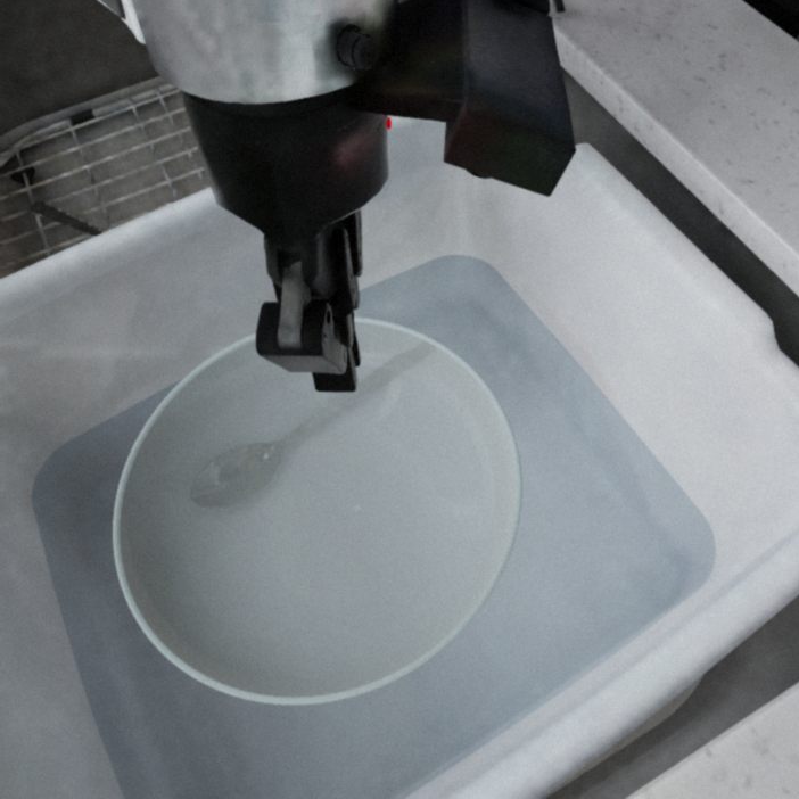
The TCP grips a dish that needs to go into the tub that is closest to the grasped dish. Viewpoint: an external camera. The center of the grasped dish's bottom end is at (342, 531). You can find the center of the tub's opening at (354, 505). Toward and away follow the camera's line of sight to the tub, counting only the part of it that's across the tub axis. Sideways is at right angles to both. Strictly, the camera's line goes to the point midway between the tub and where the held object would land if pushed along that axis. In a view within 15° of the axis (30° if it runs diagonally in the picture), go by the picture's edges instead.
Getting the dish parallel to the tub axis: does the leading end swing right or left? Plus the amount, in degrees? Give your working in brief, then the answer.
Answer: Leading end at (342, 531)
50 mm back along its center line: (323, 495)
If it were straight, that would be at (325, 495)
The difference has a component of 2.3 px left
At about 2.18 px/mm, that's 2.3 / 2.18 = 1.1 mm
Its top leans asin(1.1 / 50) = 1° that way, so its leading end points right
Answer: Left, 1°

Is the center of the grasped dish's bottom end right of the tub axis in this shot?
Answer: No

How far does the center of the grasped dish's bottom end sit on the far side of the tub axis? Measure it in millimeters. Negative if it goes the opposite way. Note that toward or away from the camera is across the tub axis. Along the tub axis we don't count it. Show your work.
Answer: Leading end at (342, 531), tub at (354, 505)
Gap along the axis ≈ 3.3 mm
Pushed straight in, it lands at (343, 533)
Its miss has a component of 21.5 px toward the camera
Scale that way ≈ 1.74 px/mm
Offset = 21.5 / 1.74 = 12.4 mm
Answer: -12.4

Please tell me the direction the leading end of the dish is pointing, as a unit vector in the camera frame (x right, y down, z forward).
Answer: [0.07, 0.53, 0.84]

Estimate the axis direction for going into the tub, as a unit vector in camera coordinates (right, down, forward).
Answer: [0.05, 0.53, 0.84]
